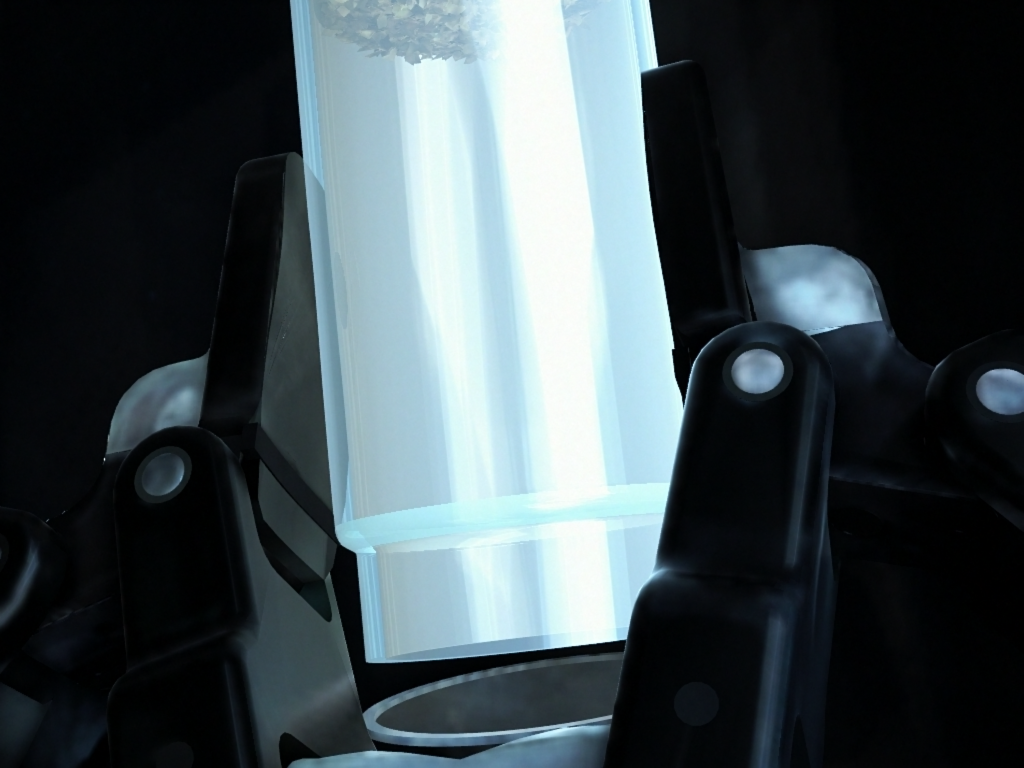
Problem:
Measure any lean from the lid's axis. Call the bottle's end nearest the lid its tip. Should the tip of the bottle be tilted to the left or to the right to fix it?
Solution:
The tip should be tilted to the right.

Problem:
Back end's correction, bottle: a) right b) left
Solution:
b

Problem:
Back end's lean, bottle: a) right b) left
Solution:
a

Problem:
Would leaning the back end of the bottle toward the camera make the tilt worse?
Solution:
No

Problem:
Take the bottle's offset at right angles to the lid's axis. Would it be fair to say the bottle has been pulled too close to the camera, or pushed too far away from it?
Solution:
pulled

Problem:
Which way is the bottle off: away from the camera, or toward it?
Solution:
toward

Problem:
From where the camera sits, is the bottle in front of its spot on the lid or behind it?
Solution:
in front
